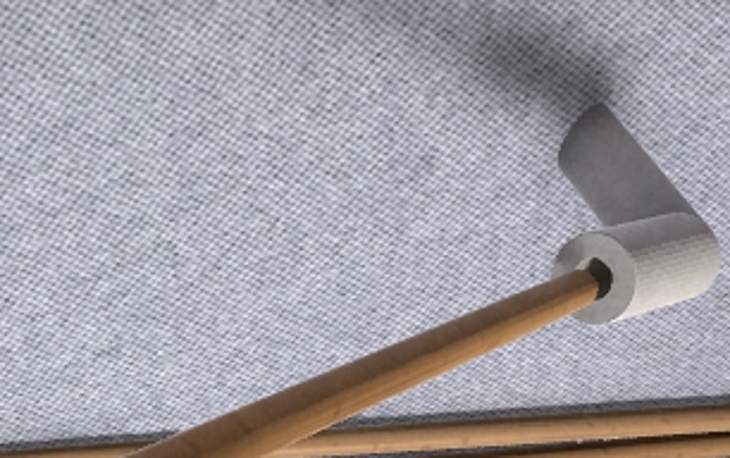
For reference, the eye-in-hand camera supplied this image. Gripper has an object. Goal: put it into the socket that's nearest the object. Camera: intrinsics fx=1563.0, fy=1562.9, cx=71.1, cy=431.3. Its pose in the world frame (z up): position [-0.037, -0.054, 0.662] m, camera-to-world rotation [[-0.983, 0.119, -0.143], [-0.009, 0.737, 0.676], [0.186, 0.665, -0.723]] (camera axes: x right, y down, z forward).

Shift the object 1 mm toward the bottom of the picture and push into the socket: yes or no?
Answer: No. That move goes the wrong way. Swing the object's back end 4° toward the top of the picture and 7° to the far side, pivoting on its leading end. Move the object 1 mm toward the top of the picture. Then guide it straight in.
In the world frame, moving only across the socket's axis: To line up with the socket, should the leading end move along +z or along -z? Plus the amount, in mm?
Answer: 0 mm
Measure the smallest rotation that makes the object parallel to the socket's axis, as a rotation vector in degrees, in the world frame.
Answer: [1, 7, 3]
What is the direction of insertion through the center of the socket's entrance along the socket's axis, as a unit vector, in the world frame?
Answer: [-0.84, 0.29, -0.47]
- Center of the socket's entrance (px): (592, 279)
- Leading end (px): (580, 287)
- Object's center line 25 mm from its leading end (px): (518, 315)
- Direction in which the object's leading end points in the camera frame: [0.64, -0.24, 0.73]
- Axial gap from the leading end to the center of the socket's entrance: 4 mm
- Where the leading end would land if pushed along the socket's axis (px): (591, 284)
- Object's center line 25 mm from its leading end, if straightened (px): (499, 309)
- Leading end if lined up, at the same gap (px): (581, 281)
